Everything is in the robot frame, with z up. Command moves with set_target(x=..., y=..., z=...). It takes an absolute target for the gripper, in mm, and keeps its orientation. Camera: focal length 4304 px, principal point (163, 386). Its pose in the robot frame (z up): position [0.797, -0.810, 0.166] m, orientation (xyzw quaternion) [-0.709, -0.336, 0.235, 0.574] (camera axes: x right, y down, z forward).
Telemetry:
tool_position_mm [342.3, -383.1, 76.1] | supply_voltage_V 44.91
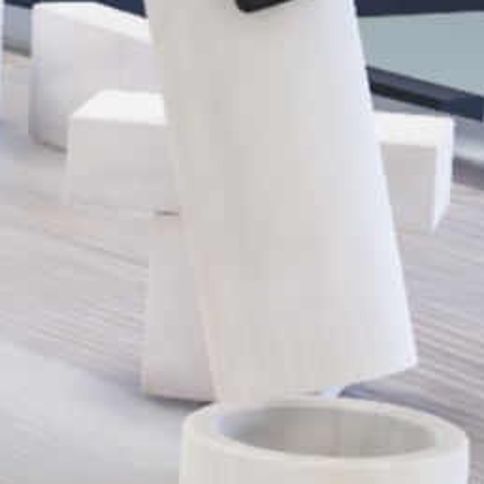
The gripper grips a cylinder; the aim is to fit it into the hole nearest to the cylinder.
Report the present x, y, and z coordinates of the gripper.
[342.3, -383.1, 76.1]

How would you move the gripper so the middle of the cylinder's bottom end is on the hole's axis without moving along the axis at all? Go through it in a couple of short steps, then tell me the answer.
Now at [342.3, -383.1, 76.1]
Move by [0.9, 1.6, 0.0]
x: 342.3 + 0.9 = 343.2
y: -383.1 + 1.6 = -381.5
z: 76.1 + 0.0 = 76.1
Final answer: set_target(x=343.2, y=-381.5, z=76.1)

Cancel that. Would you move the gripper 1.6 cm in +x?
set_target(x=358.3, y=-383.1, z=76.1)
